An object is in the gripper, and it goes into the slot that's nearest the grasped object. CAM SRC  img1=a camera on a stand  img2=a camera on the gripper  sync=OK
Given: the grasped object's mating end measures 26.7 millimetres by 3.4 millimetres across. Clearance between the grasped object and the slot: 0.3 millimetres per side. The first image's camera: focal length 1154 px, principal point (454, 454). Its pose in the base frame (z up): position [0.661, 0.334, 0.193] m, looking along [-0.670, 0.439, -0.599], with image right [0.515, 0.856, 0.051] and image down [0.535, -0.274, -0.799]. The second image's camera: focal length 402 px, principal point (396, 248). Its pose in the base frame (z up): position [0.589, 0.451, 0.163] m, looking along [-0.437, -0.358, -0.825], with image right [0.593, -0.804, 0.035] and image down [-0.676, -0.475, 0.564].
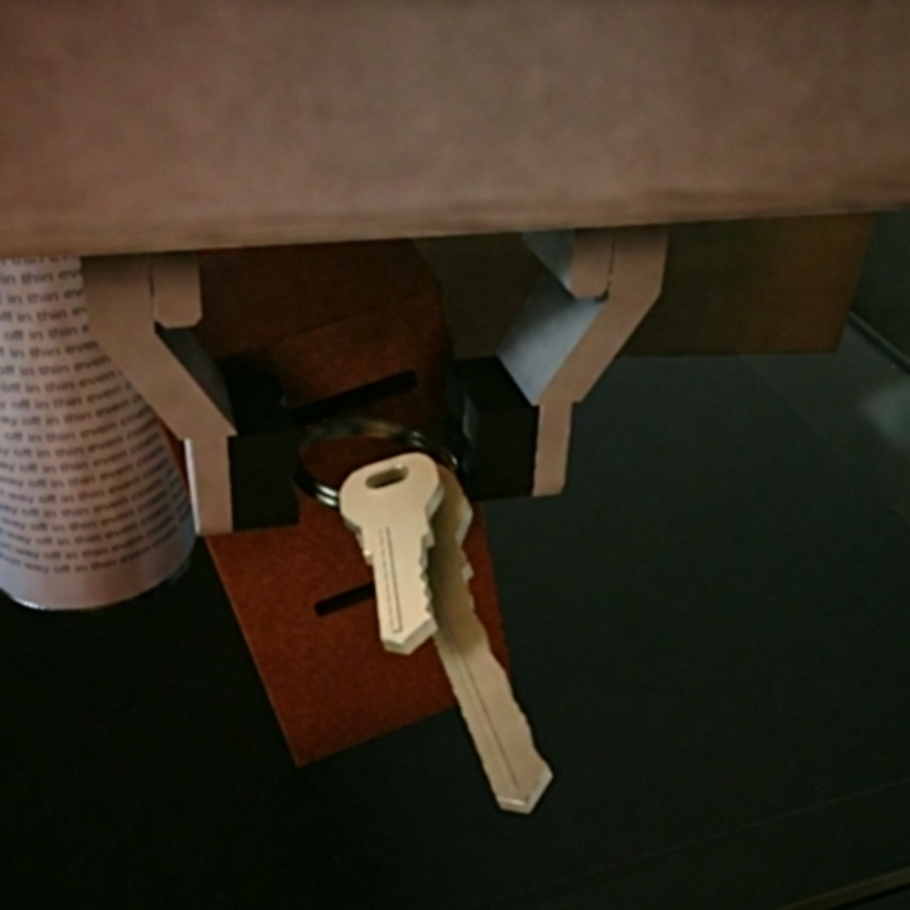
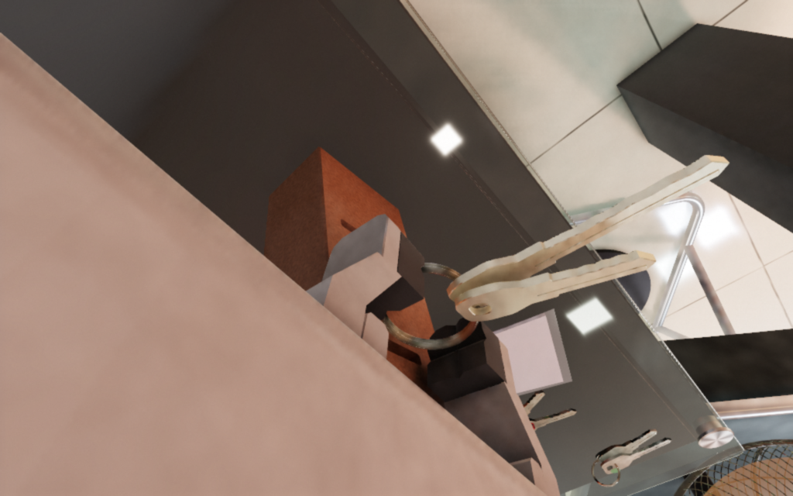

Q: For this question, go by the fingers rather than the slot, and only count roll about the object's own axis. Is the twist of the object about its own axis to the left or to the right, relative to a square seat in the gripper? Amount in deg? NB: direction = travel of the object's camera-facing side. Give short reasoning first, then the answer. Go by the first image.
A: Across its leading end, its midline runs from (325, 421) to (400, 426)
Square in the fingers, that would run from (325, 426) to (400, 421)
So it's rolled about 9° to the right
Answer: 9° right
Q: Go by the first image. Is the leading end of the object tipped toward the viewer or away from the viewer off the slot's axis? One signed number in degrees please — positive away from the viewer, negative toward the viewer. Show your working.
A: If it were straight, the object would be seen about 39° from end-on
It's seen about 31° from end-on
Its tail end leans 39 - 31 = 8° toward the viewer, so its leading end points away from the viewer
Answer: 8
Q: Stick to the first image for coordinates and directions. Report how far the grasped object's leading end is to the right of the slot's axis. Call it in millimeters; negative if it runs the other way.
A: 2.4
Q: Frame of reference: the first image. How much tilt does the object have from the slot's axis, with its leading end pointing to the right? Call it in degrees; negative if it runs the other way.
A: 5
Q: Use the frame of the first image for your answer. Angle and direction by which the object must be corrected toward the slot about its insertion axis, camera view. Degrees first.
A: 22° counterclockwise
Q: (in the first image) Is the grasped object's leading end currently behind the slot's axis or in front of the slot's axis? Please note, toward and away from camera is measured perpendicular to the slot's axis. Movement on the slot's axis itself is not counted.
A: behind
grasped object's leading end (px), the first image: (363, 424)
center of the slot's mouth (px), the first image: (337, 404)
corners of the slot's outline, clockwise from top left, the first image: (252, 422), (415, 367), (419, 387), (258, 442)
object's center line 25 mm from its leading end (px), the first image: (390, 509)
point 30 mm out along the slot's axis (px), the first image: (394, 521)
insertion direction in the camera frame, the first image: [-0.34, -0.58, 0.74]
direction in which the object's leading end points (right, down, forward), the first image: [-0.22, -0.51, 0.83]
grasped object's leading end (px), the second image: (386, 326)
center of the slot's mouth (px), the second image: (389, 345)
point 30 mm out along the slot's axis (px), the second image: (478, 285)
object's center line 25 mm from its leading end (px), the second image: (467, 290)
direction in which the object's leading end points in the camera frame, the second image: [-0.82, 0.43, 0.39]
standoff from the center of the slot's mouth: 2.3 mm
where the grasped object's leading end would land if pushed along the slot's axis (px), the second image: (380, 330)
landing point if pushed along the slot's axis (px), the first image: (359, 416)
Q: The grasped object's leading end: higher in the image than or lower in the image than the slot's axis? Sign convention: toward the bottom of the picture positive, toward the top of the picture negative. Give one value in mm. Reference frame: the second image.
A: -4.7
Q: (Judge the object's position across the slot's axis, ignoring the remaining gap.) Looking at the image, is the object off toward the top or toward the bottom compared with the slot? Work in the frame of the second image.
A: It's off toward the top of the image.
